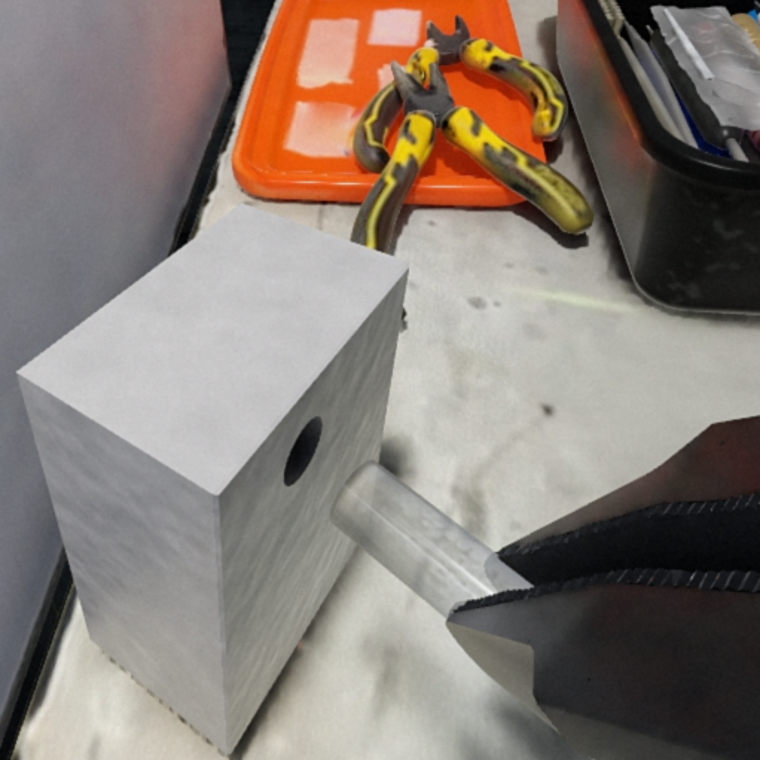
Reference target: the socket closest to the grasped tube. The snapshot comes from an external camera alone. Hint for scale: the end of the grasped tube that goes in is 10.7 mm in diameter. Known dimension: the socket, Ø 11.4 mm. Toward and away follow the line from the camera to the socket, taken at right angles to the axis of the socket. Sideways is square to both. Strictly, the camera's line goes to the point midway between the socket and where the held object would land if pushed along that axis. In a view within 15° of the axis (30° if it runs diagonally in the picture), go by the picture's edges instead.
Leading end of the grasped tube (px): [353, 491]
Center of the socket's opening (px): [303, 451]
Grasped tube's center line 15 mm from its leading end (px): [444, 563]
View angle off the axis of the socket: 73°
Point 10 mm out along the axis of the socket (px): [363, 483]
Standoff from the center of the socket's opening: 9.4 mm
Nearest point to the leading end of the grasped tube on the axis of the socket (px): [359, 481]
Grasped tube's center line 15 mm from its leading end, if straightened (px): [454, 547]
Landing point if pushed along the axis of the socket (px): [297, 460]

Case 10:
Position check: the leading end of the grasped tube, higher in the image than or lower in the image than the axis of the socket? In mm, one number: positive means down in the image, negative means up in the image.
1.7

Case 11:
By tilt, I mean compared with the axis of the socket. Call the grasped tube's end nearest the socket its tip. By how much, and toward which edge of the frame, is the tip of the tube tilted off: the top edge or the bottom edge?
10° toward the top edge

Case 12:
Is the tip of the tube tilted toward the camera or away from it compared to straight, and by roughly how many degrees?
Away from the camera, 6°

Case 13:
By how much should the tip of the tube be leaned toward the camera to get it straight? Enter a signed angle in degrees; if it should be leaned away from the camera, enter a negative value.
6°
